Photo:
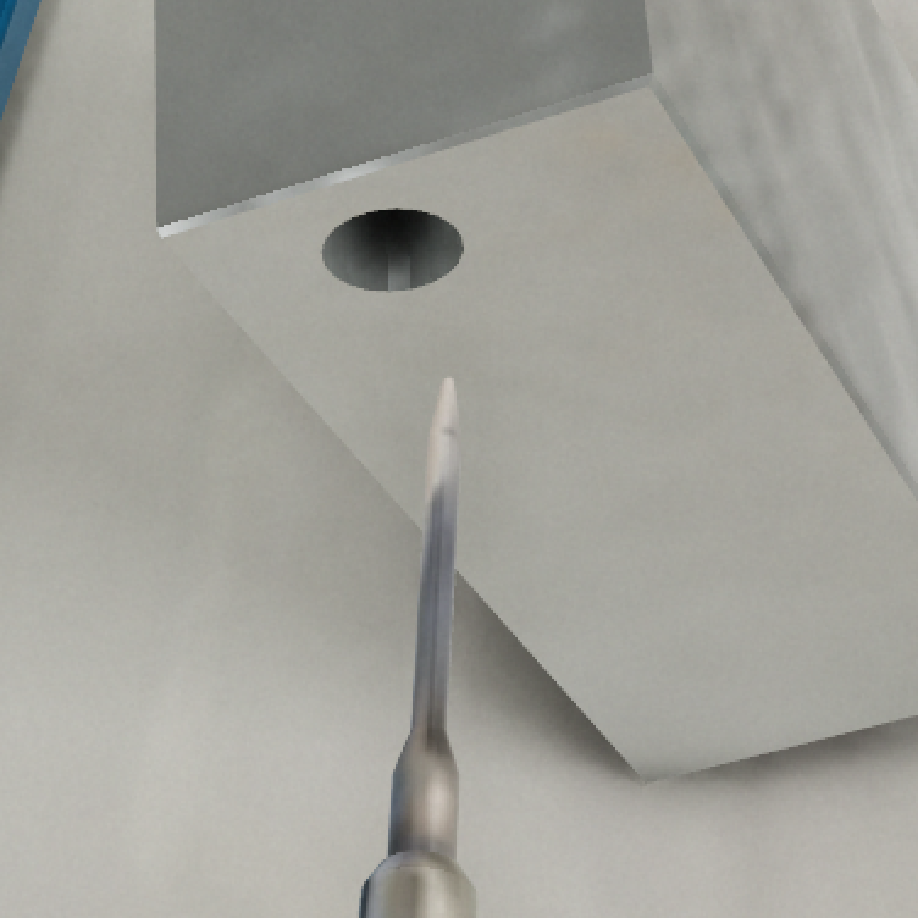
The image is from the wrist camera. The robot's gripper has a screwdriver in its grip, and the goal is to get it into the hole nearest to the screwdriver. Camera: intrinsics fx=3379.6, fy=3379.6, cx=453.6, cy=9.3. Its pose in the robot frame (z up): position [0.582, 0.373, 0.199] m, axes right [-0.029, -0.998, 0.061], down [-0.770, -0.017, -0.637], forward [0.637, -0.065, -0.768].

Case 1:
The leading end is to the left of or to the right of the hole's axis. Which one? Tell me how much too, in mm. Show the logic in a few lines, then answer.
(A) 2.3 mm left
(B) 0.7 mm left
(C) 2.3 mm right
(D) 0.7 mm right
Leading end at (448,381), hole at (392,250)
Gap along the axis ≈ 10.4 mm
Pushed straight in, it lands at (435,204)
Its miss has a component of 45.5 px to the right
Scale that way ≈ 19.99 px/mm
Offset = 45.5 / 19.99 = 2.3 mm
=> C
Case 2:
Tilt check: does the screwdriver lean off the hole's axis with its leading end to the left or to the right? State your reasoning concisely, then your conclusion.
Leading end at (448,381)
20 mm back along its center line: (427,757)
If it were straight, that would be at (476,764)
The difference has a component of 48.9 px to the left
At about 22.82 px/mm, that's 48.9 / 22.82 = 2.1 mm
Its back end leans asin(2.1 / 20) = 6° that way, so its leading end points to the right
=> right
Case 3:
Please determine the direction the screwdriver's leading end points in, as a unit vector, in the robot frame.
[1.00, -0.08, -0.02]
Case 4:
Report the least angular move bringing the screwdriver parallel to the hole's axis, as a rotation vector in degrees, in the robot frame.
[0, -1, 6]
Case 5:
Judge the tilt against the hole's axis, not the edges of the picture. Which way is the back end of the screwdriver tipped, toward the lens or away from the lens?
Toward the lens
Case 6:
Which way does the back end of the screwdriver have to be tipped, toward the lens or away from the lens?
Away from the lens
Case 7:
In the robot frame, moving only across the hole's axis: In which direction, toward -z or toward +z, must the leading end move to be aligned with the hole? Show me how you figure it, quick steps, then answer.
Move to the right ≈ -2.3 mm, along [0.03, -1.00, 0.09]
Move further from the camera ≈ 3.7 mm, along [0.00, -0.09, -1.00]
z: -2.3 × 0.09 + 3.7 × -1.0 = -3.9 mm
=> -z
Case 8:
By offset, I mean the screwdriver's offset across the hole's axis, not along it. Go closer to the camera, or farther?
Farther.
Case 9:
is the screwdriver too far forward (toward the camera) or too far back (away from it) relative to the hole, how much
too far forward, 3.7 mm
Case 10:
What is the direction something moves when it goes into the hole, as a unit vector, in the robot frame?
[1.00, 0.03, 0.00]
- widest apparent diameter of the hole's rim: 142 px
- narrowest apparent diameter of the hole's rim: 82 px
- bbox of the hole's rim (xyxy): [322, 209, 463, 291]
